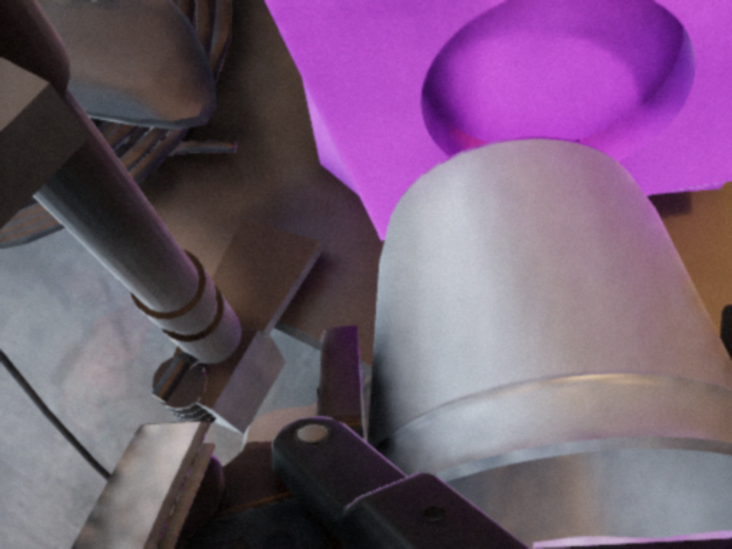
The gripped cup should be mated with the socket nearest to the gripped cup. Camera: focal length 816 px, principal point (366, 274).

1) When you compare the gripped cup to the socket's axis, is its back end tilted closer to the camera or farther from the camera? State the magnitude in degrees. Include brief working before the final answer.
If it were straight, the gripped cup would be seen about 54° from end-on
It's seen about 52° from end-on
Its back end leans 54 - 52 = 2° closer to the camera, so its leading end points farther from the camera
Answer: 2 degrees closer
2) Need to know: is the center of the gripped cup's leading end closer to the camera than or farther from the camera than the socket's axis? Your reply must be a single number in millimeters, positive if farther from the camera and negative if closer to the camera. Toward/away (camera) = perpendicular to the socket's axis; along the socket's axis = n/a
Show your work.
Leading end at (510, 221), socket at (554, 96)
Gap along the axis ≈ 33.2 mm
Pushed straight in, it lands at (498, 116)
Its miss has a component of 9.0 px farther from the camera
Scale that way ≈ 2.81 px/mm
Offset = 9.0 / 2.81 = 3.2 mm
Answer: +3.2
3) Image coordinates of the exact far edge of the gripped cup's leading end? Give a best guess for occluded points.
(523, 288)
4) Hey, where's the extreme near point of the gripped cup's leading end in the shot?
(493, 137)
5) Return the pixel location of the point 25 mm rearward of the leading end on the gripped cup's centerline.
(528, 312)
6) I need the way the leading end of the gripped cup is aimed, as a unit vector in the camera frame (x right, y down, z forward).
[-0.05, -0.81, 0.58]
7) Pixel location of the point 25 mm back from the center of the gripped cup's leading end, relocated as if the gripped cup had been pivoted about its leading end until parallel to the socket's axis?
(521, 315)
